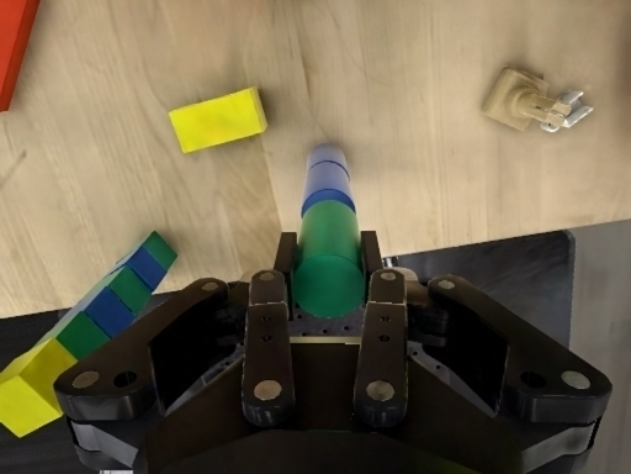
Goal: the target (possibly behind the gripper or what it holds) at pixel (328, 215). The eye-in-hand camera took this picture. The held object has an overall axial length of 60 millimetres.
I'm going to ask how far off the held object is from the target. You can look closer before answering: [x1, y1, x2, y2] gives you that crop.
[240, 150, 380, 290]
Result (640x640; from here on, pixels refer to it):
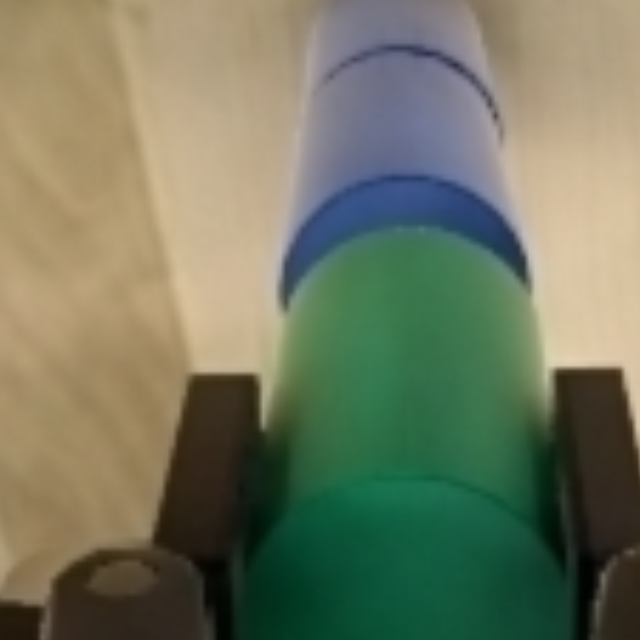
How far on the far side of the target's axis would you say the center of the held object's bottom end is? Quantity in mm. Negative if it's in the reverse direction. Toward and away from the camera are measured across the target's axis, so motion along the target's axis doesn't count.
2.4
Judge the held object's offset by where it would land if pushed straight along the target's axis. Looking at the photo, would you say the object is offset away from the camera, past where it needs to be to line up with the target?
Yes
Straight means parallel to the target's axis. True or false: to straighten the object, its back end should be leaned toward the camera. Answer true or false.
true
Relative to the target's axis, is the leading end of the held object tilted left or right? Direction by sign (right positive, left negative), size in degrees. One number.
2
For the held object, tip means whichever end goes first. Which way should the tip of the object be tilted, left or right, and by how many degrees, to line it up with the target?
Left, 2 degrees
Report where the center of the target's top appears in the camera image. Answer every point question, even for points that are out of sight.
(405, 296)
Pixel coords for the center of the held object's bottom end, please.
(410, 348)
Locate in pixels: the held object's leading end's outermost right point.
(542, 342)
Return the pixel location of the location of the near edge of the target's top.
(399, 174)
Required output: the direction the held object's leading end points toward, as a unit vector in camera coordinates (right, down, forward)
[0.04, -0.42, 0.91]
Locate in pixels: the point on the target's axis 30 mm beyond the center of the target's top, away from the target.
(410, 398)
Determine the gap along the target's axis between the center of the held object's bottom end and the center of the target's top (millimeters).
10.2 mm
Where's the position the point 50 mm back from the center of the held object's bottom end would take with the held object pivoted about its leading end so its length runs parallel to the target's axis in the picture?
(422, 556)
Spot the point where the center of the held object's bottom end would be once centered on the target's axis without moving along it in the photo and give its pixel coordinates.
(407, 328)
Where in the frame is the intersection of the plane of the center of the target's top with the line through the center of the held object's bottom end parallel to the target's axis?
(409, 316)
